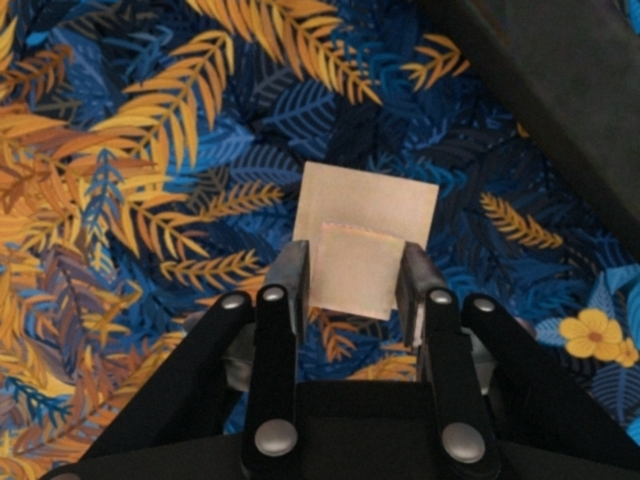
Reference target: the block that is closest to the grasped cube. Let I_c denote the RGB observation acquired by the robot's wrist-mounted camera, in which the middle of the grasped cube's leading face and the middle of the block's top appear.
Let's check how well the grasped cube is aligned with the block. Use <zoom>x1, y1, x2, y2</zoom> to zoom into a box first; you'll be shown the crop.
<zoom>180, 90, 470, 380</zoom>
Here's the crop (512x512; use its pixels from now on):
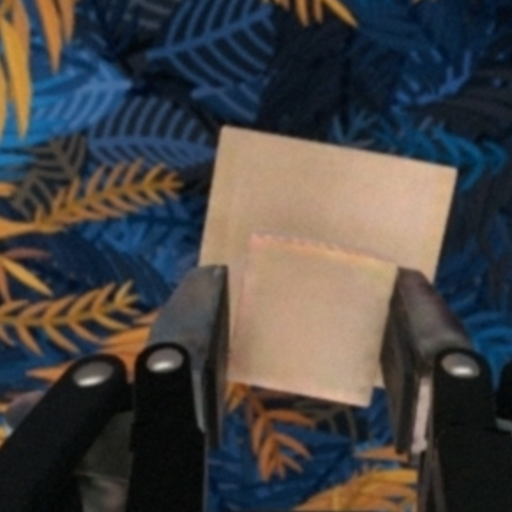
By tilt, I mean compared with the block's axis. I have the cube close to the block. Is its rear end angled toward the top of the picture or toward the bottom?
Top
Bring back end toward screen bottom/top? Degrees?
Toward screen bottom, 4°
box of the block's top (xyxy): [182, 126, 459, 393]
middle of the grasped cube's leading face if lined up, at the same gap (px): [325, 275]
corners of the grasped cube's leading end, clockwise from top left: [257, 226], [382, 248], [357, 372], [234, 348]
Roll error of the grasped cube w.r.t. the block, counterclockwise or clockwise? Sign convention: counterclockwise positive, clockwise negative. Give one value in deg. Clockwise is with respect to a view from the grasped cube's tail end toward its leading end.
0
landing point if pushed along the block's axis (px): [301, 286]
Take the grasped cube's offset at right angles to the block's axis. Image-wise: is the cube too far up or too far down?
Too far down
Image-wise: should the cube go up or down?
Up
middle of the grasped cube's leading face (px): [307, 299]
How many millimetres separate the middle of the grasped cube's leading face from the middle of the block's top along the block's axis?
Hard to tell from nearly end-on: roughly 2 to 23 mm. A side view would settle it.
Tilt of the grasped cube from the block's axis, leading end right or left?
right
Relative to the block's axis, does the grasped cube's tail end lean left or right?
left
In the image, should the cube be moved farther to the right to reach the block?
Yes
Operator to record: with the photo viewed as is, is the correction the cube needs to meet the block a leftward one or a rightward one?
Rightward
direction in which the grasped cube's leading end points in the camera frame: [0.06, -0.11, 0.99]
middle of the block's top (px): [318, 264]
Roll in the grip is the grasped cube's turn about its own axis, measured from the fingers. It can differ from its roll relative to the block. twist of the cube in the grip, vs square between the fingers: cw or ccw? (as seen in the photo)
cw
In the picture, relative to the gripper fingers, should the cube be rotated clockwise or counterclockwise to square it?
It should be rotated counterclockwise.
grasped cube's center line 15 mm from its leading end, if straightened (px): [314, 315]
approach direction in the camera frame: [-0.02, -0.18, 0.98]
